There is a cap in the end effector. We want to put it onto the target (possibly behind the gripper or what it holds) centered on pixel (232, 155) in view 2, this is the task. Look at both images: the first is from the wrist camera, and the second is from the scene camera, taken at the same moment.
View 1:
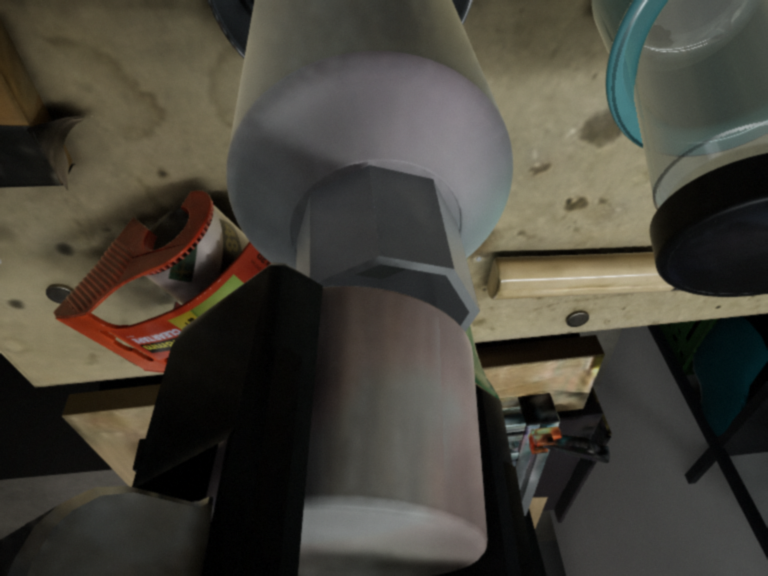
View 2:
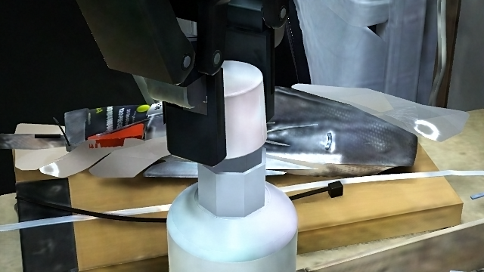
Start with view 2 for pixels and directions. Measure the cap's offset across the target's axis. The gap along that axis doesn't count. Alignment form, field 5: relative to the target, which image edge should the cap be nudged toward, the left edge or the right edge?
Right edge
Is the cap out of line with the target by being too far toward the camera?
No
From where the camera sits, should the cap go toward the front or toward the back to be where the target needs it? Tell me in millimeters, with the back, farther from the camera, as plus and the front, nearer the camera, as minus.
-4 mm
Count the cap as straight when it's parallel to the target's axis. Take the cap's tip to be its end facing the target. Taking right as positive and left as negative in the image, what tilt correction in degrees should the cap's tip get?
-4.4°
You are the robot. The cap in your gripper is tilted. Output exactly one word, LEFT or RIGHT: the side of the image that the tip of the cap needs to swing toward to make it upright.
LEFT
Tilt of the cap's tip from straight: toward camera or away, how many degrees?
Toward, 6.2°
